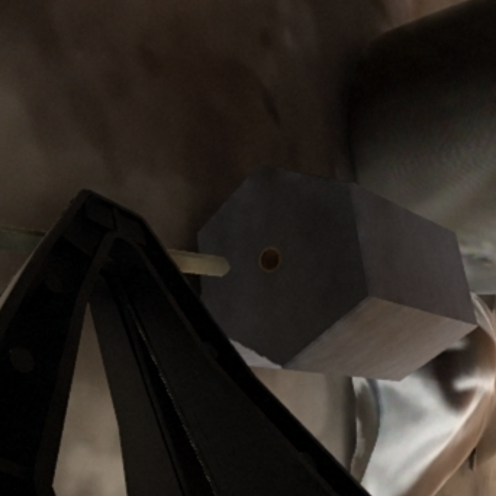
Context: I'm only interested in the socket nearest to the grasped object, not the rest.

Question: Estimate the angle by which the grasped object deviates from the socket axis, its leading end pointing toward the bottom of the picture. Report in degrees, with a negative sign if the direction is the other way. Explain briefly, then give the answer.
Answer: Leading end at [230, 267]
50 mm back along its center line: [21, 240]
If it were straight, that would be at [23, 214]
The difference has a component of 26.0 px toward the bottom of the picture
At about 6.49 px/mm, that's 26.0 / 6.49 = 4.0 mm
Its tail end leans asin(4.0 / 50) = 5° that way, so its leading end points toward the top of the picture
Final answer: -5

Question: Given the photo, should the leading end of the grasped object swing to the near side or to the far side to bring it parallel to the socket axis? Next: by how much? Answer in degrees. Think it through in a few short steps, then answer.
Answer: If it were straight, the grasped object would be seen about 40° from end-on
It's seen about 39° from end-on
Its tail end leans 40 - 39 = 1° to the near side, so its leading end points to the far side
Final answer: 1 degree to the near side
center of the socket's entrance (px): [269, 259]

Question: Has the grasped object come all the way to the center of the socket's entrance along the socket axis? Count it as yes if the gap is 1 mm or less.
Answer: no
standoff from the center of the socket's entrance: 12.6 mm
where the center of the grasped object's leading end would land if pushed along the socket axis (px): [267, 277]
